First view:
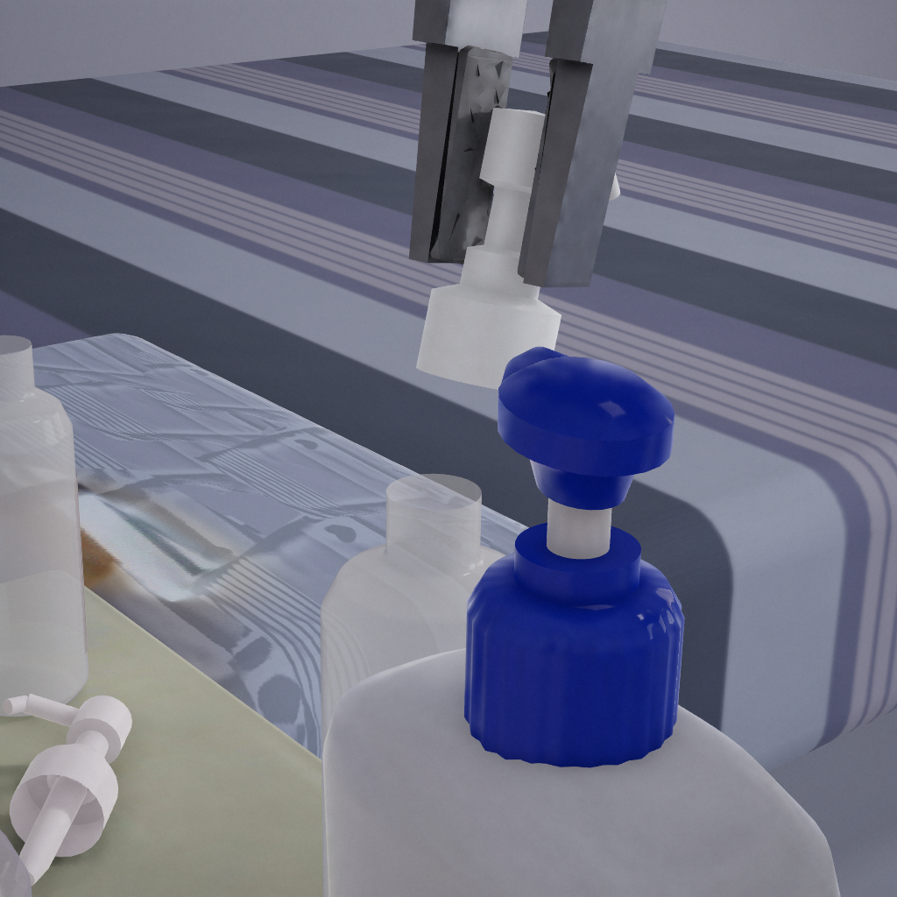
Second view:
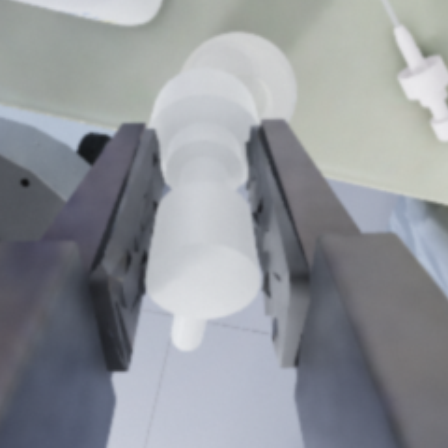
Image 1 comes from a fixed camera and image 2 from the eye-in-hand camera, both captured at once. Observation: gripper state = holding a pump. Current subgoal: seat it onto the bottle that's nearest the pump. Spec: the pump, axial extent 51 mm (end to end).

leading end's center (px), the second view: (205, 116)
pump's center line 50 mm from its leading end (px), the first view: (540, 120)
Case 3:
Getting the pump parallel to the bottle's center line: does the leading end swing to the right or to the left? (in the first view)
right
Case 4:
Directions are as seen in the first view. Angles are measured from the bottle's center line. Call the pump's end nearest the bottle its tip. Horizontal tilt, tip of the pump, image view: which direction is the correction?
Right
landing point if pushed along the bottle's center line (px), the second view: (205, 97)
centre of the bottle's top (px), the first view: (432, 553)
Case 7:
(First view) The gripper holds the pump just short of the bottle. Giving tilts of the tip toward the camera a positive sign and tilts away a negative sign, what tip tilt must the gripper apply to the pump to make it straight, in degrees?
-15°
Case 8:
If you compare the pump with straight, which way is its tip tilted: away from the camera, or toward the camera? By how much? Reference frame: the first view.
Toward the camera, 15 degrees
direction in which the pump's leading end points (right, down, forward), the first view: [-0.22, 0.97, 0.11]
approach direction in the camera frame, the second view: [0.01, -0.29, 0.96]
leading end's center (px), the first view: (480, 382)
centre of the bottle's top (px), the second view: (238, 100)
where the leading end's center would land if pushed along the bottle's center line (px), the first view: (475, 570)
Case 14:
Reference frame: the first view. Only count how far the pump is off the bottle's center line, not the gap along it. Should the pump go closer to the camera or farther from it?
Farther
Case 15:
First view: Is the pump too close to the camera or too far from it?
Too close
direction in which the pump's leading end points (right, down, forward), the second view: [0.01, -0.59, 0.81]
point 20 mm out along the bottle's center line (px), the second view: (244, 108)
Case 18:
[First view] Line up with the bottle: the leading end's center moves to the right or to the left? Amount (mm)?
left, 8.5 mm
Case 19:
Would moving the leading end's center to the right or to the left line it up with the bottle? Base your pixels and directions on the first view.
left
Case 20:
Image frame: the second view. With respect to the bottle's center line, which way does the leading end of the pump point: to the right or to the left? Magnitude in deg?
0°
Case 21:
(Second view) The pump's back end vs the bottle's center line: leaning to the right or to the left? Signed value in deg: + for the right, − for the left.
0
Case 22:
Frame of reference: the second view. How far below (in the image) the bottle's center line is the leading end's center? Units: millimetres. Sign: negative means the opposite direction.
-0.9
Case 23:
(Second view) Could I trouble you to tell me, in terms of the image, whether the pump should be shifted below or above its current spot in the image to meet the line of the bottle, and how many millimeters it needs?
Below, 0.9 mm
